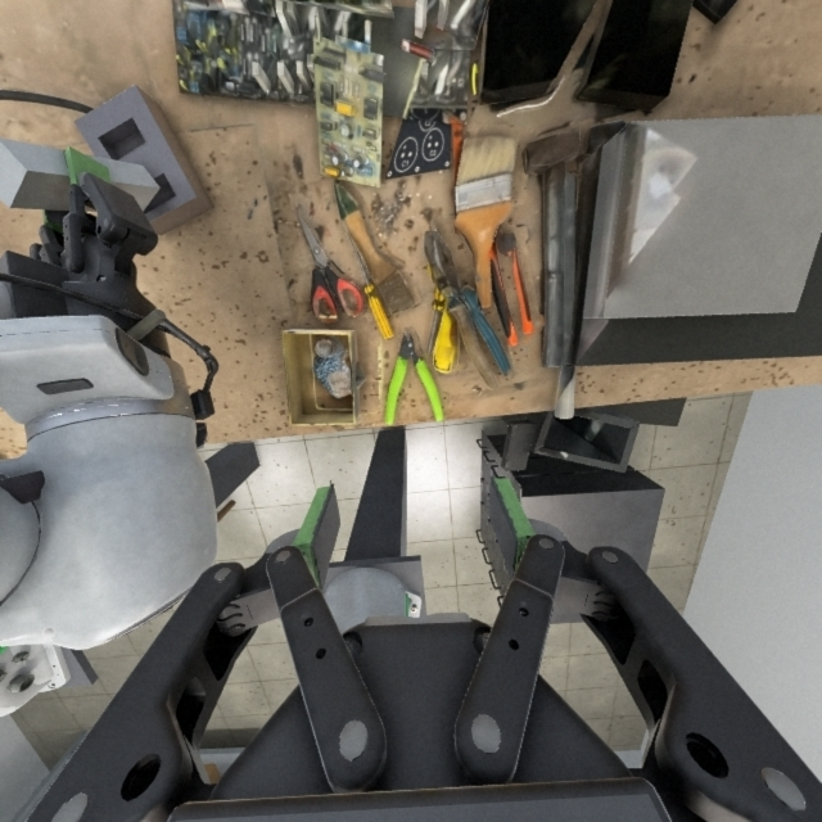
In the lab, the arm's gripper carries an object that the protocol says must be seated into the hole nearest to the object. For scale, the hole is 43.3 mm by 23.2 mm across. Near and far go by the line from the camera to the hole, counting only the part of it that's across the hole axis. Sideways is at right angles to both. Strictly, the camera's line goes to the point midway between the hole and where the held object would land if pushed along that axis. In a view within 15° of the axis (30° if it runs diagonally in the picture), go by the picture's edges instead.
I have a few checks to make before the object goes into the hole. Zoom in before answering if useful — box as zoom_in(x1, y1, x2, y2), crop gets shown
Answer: zoom_in(0, 0, 280, 280)
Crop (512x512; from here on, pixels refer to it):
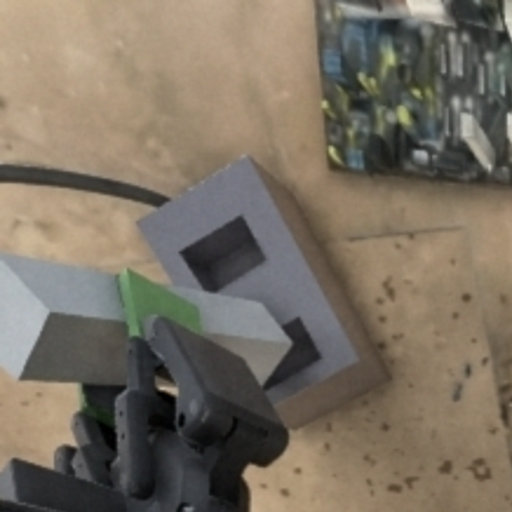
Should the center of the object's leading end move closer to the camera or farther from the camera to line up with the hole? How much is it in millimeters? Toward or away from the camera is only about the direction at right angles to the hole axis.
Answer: 2.8 mm closer
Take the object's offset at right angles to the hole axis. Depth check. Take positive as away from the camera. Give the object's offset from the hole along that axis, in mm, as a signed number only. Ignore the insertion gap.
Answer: +2.8
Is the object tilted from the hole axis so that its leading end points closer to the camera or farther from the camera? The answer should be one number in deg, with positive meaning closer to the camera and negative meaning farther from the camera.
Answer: +1.0
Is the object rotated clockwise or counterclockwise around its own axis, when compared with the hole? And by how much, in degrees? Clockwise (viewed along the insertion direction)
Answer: 7.6 degrees counterclockwise
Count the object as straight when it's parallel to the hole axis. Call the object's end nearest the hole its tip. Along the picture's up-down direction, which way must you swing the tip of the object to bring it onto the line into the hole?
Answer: Downward
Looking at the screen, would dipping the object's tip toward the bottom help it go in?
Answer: Yes
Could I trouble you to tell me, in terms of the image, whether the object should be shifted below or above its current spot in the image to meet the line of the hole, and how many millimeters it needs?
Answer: Above, 2.5 mm
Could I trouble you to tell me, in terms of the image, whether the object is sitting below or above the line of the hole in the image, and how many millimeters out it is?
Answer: Below, 2.5 mm
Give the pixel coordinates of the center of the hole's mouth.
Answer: [281, 355]
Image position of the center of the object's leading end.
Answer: [258, 349]
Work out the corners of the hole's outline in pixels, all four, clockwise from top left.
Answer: [237, 350], [299, 315], [324, 359], [263, 392]
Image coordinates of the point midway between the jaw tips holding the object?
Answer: [129, 320]
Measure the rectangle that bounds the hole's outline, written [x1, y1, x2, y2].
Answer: [237, 315, 324, 392]
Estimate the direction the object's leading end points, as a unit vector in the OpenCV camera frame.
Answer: [0.13, -0.53, 0.84]
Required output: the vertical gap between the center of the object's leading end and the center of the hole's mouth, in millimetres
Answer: 11.1
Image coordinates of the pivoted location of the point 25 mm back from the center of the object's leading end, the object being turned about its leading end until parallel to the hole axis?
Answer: [216, 329]
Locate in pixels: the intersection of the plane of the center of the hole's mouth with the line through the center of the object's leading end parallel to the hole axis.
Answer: [275, 357]
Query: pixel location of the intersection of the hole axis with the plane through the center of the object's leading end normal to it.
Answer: [264, 347]
